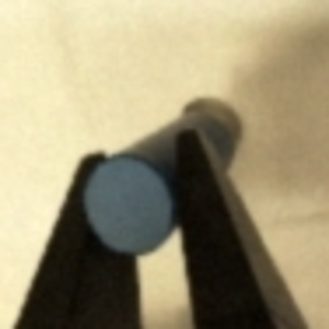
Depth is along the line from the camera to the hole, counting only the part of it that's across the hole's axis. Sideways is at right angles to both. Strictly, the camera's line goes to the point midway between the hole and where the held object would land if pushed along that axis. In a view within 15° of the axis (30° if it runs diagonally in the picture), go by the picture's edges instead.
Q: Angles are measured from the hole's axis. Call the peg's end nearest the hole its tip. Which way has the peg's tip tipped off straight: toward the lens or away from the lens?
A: Away from the lens, by 5°.

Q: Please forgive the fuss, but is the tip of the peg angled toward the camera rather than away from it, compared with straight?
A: No

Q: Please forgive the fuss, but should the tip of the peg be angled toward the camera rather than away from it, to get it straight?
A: Yes

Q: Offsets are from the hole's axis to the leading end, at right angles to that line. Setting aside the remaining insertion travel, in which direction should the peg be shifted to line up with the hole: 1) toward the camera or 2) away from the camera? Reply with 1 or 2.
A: 2

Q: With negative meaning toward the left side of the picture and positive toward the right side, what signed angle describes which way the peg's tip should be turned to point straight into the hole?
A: -6°

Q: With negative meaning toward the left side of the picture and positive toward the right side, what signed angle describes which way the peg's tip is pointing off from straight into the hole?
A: +6°

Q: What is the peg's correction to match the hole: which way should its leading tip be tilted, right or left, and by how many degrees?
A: Left, 6 degrees
